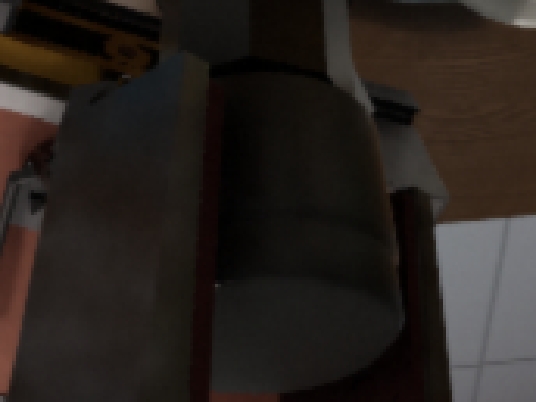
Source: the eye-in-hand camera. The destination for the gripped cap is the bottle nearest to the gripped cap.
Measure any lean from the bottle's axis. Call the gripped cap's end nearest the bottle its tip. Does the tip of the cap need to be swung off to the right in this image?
Yes.
